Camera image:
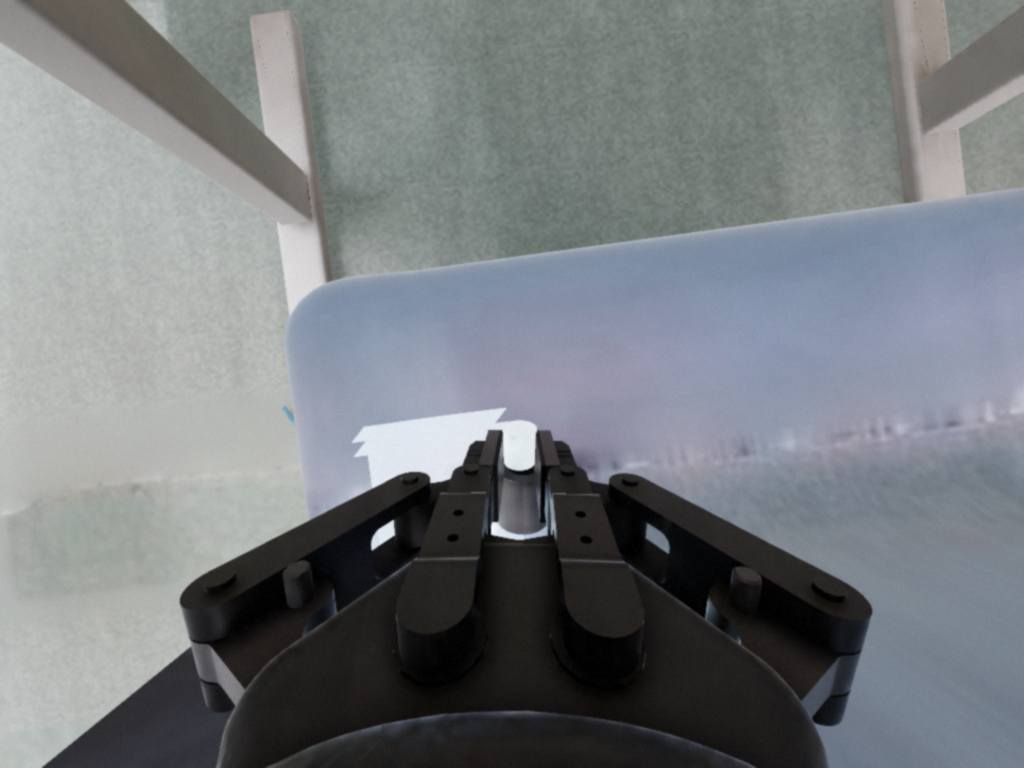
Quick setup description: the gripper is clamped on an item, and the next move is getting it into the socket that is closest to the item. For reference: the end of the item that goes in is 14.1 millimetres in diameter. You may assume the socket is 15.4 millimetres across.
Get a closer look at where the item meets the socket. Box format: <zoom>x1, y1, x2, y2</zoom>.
<zoom>460, 390, 580, 510</zoom>
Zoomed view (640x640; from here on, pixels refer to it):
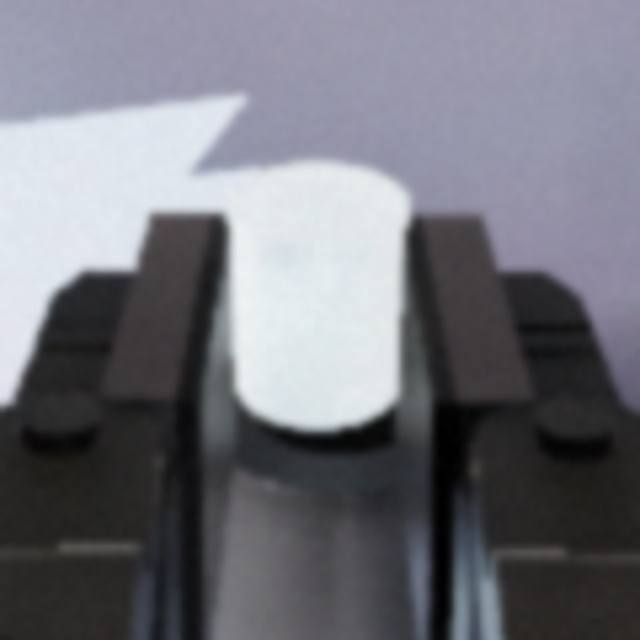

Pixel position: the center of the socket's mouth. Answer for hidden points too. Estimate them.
(336, 406)

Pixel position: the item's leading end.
(317, 388)

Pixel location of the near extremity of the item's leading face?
(316, 435)

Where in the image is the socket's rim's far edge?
(337, 361)

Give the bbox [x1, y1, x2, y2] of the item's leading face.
[234, 345, 401, 435]

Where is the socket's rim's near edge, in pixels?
(336, 454)

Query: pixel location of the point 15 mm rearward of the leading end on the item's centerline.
(318, 227)

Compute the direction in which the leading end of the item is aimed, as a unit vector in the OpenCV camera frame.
[0.00, 0.94, 0.33]

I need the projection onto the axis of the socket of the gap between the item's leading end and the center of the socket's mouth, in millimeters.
6.6 mm

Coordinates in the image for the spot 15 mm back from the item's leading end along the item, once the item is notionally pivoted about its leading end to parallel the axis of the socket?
(320, 225)

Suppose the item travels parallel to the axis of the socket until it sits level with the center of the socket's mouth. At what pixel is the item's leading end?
(316, 457)

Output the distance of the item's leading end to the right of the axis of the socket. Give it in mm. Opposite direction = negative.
-1.6

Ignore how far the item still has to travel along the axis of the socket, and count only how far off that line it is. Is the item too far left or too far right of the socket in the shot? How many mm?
Left, 1.6 mm

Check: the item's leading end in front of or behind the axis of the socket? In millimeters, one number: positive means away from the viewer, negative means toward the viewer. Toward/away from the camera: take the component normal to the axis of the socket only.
-8.2

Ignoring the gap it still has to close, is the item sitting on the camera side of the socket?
Yes
